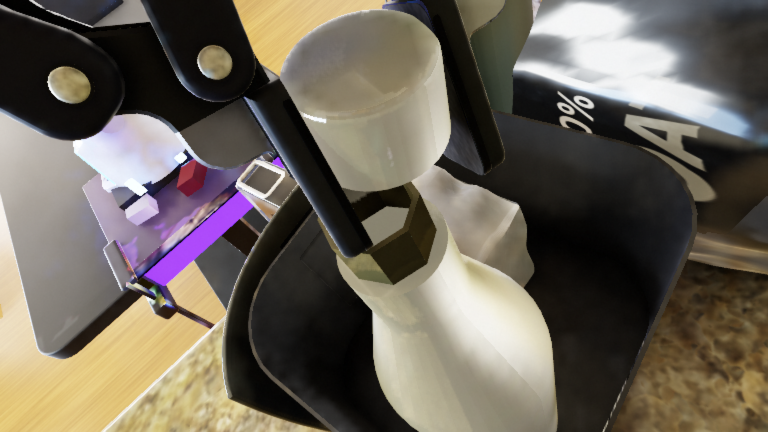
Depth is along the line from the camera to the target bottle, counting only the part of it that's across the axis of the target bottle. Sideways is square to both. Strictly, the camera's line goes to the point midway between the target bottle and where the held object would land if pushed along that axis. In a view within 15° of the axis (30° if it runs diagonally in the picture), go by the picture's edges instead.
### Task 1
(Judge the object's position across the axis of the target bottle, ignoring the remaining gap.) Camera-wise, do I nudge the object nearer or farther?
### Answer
nearer

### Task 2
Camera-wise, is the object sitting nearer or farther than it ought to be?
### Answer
farther

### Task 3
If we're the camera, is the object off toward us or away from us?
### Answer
away from us

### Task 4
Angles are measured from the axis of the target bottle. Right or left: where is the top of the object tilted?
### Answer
right

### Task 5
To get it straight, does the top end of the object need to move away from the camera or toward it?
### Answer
Away

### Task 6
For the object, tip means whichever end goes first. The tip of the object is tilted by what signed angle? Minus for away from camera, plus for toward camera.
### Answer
-3°

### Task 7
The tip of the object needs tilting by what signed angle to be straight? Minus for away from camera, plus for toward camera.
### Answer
+3°

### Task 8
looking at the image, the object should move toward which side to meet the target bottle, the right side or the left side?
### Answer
the left side

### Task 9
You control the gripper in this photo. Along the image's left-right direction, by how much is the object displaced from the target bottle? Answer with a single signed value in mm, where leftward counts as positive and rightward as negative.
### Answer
-10.4 mm
